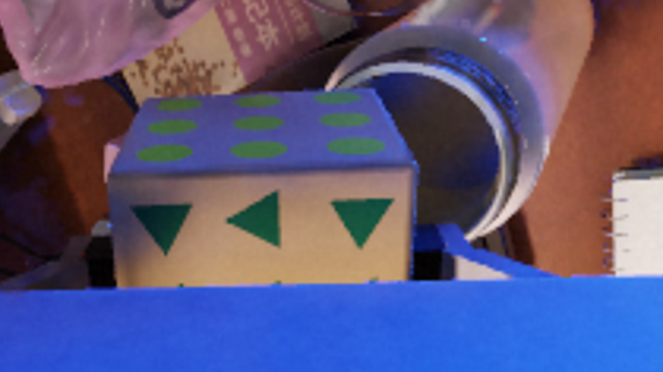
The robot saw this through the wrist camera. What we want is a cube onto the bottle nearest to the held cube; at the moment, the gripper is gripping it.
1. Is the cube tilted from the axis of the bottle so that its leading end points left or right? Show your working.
Leading end at (261, 200)
30 mm back along its center line: (262, 248)
If it were straight, that would be at (207, 246)
The difference has a component of 50.4 px right
At about 4.01 px/mm, that's 50.4 / 4.01 = 12.6 mm
Its rear end leans asin(12.6 / 30) = 25° that way, so its leading end points left
=> Left
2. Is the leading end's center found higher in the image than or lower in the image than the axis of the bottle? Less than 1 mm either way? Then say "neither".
Lower
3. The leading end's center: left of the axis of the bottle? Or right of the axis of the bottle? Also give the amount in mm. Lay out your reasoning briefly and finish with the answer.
Leading end at (261, 200), bottle at (401, 166)
Gap along the axis ≈ 22.1 mm
Pushed straight on, it lands at (293, 172)
Its miss has a component of 108.3 px left
Scale that way ≈ 3.54 px/mm
Offset = 108.3 / 3.54 = 30.6 mm
=> Left, 30.6 mm
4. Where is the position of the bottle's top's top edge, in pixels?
(414, 63)
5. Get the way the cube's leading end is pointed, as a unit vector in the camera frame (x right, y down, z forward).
[0.05, -0.44, 0.90]
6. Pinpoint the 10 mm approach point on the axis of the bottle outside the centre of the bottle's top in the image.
(391, 179)
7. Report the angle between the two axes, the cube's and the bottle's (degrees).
25°
